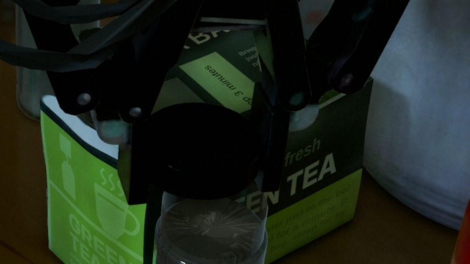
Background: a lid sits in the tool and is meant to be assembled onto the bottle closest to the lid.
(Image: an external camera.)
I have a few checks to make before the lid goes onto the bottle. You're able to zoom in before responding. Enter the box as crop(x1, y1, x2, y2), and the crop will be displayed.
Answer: crop(70, 44, 290, 264)
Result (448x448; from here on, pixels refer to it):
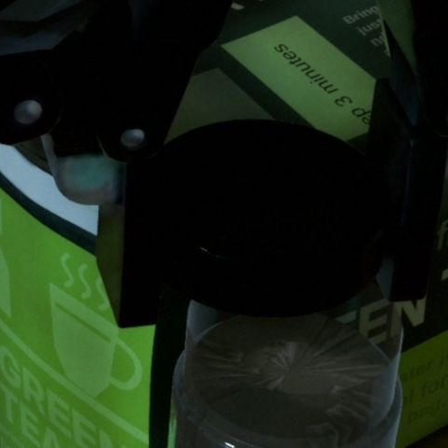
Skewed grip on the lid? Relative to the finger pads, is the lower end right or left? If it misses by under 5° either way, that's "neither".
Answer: neither
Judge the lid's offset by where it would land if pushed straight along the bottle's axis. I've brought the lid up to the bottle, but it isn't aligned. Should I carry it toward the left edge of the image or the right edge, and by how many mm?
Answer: The right edge, 7.9 mm
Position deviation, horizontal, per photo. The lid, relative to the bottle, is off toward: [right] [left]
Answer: Left
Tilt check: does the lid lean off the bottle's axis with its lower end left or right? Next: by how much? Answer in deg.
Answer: 0°
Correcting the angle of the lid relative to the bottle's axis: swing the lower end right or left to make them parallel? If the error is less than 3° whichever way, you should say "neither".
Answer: neither
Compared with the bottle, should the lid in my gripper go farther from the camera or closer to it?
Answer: It should go closer to the camera.
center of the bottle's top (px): (289, 371)
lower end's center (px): (261, 240)
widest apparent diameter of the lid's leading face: 246 px
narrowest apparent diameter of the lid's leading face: 148 px
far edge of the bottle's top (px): (296, 308)
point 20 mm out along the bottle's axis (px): (299, 287)
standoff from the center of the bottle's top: 2.21 cm
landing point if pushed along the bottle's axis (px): (251, 333)
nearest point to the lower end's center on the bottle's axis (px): (300, 278)
